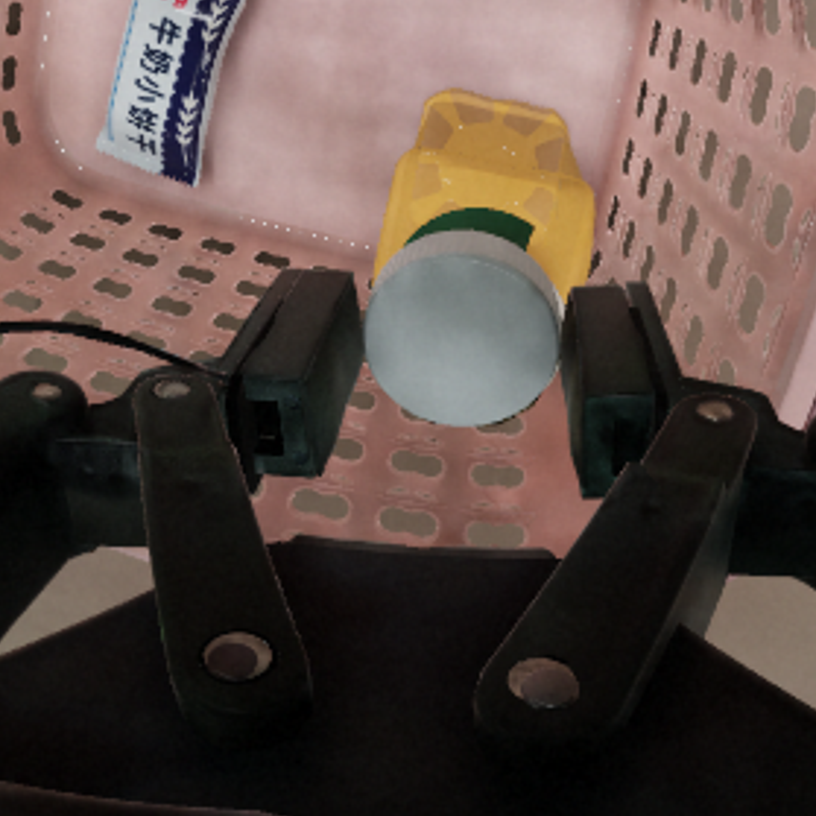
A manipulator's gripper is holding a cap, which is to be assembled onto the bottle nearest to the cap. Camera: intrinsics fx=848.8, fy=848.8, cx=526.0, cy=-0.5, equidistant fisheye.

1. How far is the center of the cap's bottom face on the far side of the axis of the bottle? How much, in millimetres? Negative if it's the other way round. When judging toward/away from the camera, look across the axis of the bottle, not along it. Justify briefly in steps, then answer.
Leading end at (463, 318), bottle at (474, 363)
Gap along the axis ≈ 3.2 mm
Pushed straight on, it lands at (464, 312)
Its miss has a component of 50.4 px closer to the camera
Scale that way ≈ 4.14 px/mm
Offset = 50.4 / 4.14 = 12.2 mm
Final answer: -12.2
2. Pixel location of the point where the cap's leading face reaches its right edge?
(559, 326)
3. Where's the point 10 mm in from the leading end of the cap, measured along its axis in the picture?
(460, 339)
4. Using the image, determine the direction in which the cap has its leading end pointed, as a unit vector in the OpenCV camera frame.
[-0.02, -0.05, 1.00]
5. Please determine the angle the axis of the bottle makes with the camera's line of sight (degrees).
29
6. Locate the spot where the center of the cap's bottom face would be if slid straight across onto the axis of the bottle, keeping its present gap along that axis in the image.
(473, 370)
